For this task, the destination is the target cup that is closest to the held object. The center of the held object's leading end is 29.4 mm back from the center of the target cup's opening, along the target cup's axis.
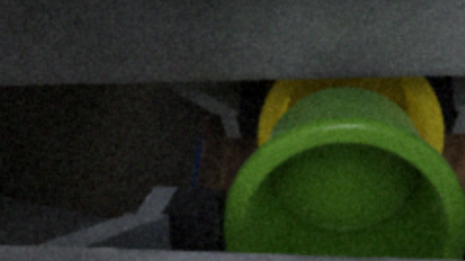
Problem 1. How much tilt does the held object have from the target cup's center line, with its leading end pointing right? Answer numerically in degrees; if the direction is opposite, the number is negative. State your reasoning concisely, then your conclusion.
Leading end at [344, 162]
30 mm back along its center line: [344, 220]
If it were straight, that would be at [346, 206]
The difference has a component of 3.0 px left
At about 4.7 px/mm, that's 3.0 / 4.7 = 0.6 mm
Its rear end leans asin(0.6 / 30) = 1° that way, so its leading end points right
=> 1
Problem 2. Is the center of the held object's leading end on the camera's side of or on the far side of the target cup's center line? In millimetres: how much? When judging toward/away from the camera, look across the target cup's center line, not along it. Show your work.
Leading end at [344, 162], target cup at [350, 141]
Gap along the axis ≈ 29.4 mm
Pushed straight in, it lands at [342, 130]
Its miss has a component of 11.7 px towards the camera
Scale that way ≈ 3.31 px/mm
Offset = 11.7 / 3.31 = 3.5 mm
=> camera's side, 3.5 mm
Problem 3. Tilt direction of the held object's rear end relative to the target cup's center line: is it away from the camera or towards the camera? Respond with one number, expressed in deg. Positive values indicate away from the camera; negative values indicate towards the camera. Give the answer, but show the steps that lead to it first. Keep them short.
If it were straight, the held object would be seen about 18° from end-on
It's seen about 24° from end-on
Its rear end leans 24 - 18 = 6° away from the camera, so its leading end points towards the camera
=> 6
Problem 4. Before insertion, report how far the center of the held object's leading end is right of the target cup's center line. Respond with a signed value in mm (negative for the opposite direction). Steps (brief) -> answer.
Leading end at [344, 162], target cup at [350, 141]
Gap along the axis ≈ 29.4 mm
Pushed straight in, it lands at [342, 130]
Its miss has a component of 7.4 px left
Scale that way ≈ 3.43 px/mm
Offset = 7.4 / 3.43 = 2.2 mm
=> -2.2
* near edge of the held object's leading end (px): [338, 86]
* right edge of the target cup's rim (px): [427, 135]
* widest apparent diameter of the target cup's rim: 153 px
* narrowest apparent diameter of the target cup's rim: 145 px
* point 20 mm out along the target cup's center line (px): [352, 163]
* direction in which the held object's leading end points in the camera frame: [0.06, -0.50, 0.86]
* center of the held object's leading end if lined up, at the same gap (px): [353, 174]
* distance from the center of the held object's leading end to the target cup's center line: 4.1 mm
